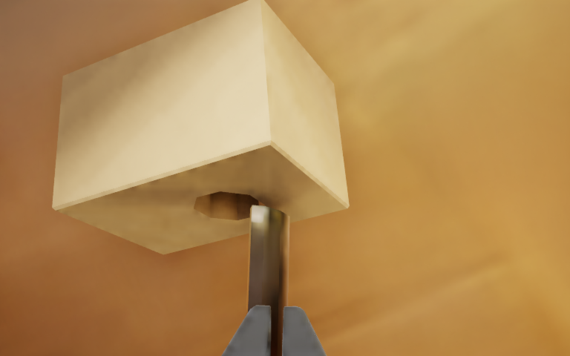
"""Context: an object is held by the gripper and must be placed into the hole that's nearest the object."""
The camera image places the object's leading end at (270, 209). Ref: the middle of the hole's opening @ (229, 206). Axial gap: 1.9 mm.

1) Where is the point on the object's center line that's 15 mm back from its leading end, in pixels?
(267, 289)

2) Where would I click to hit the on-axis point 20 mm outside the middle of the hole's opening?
(233, 309)

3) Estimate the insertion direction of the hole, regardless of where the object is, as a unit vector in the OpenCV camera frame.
[-0.07, -0.90, 0.42]

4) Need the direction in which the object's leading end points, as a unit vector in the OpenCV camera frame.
[0.02, -0.95, 0.32]

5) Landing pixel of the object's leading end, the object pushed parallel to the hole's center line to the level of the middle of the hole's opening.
(269, 200)

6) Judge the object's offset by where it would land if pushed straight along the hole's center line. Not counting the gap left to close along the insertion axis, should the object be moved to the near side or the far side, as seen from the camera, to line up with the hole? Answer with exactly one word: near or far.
far

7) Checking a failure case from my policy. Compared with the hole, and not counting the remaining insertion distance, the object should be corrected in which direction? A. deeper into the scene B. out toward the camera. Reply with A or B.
A

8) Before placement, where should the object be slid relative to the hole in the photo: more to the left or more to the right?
It should be slid more to the left.

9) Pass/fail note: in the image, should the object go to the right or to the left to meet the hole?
To the left

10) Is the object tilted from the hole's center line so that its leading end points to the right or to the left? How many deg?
right, 5°

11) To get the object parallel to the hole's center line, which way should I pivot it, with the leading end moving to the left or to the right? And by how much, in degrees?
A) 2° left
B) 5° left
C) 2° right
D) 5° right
B

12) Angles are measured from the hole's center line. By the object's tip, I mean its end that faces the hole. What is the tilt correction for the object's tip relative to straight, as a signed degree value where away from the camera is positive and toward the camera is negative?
+7°
